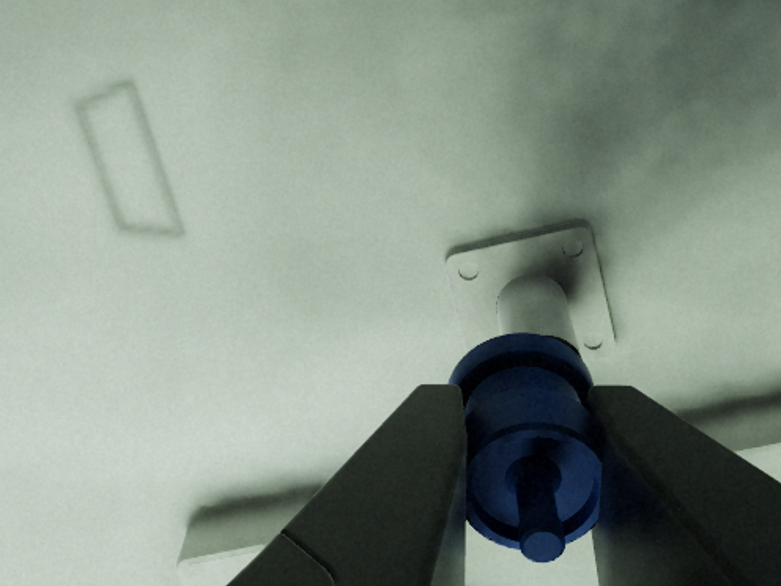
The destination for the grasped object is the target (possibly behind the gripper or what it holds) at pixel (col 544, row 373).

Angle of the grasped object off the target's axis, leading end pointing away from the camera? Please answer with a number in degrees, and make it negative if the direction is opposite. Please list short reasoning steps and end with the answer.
If it were straight, the grasped object would be seen about 31° from end-on
It's seen about 33° from end-on
Its back end leans 33 - 31 = 2° farther from the camera, so its leading end points closer to the camera
Answer: -2

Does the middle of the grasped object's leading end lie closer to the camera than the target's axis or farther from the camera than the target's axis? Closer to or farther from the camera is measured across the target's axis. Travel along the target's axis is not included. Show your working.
Leading end at (519, 394), target at (544, 373)
Gap along the axis ≈ 6.5 mm
Pushed straight on, it lands at (514, 362)
Its miss has a component of 15.3 px closer to the camera
Scale that way ≈ 8.38 px/mm
Offset = 15.3 / 8.38 = 1.8 mm
Answer: closer
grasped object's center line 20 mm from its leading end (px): (538, 526)
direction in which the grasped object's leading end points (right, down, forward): [0.02, -0.35, 0.94]
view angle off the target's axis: 31 degrees
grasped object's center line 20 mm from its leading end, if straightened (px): (538, 521)
